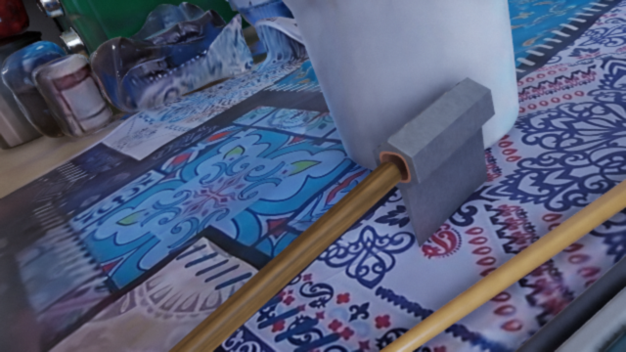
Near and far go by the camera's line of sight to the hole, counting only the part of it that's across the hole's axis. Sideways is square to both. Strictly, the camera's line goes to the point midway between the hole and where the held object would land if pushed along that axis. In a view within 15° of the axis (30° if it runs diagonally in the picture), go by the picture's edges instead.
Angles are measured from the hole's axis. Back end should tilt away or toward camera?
toward

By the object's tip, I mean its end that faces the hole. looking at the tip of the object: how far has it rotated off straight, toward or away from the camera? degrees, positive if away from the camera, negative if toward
-10°

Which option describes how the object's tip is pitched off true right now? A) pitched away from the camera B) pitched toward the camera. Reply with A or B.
B
